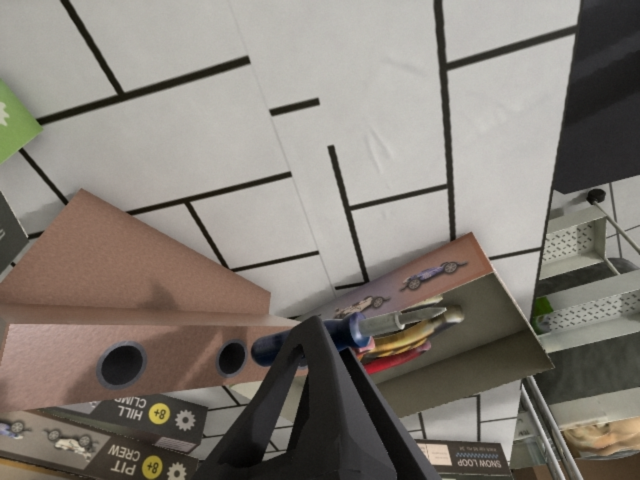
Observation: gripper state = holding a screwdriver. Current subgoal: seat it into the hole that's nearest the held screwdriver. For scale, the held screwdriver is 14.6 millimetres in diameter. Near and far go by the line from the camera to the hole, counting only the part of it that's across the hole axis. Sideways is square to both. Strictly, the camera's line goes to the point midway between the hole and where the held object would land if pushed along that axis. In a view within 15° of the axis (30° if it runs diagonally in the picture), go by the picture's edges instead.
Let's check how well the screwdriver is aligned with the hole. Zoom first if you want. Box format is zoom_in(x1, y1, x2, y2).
zoom_in(200, 290, 310, 400)
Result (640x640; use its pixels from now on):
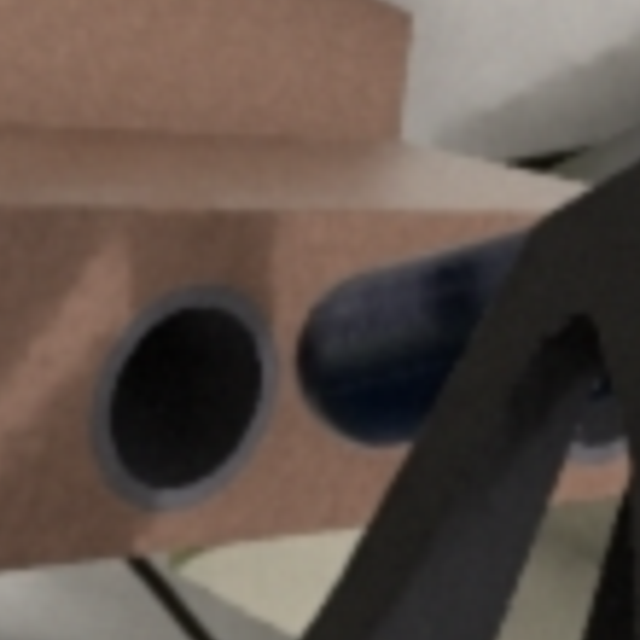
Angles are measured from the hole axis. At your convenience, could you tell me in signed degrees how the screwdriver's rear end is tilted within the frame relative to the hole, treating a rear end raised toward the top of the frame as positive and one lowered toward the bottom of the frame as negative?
+19°
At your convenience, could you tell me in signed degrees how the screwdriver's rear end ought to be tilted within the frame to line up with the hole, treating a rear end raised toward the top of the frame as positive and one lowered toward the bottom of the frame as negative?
-19°
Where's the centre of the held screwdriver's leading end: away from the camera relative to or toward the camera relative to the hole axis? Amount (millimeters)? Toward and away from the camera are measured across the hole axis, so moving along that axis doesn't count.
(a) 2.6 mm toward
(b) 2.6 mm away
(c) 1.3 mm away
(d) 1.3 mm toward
c
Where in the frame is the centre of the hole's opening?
(187, 397)
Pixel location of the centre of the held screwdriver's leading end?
(336, 368)
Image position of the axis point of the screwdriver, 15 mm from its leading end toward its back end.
(453, 340)
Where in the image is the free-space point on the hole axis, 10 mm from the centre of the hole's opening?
(255, 423)
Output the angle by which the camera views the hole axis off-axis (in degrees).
38°
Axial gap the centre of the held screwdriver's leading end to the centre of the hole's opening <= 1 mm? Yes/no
No
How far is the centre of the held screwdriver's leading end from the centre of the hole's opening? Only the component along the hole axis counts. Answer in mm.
15.6 mm
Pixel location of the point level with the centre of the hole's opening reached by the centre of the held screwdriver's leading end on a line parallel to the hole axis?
(227, 330)
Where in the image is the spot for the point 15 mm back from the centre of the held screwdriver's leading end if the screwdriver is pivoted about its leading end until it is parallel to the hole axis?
(453, 409)
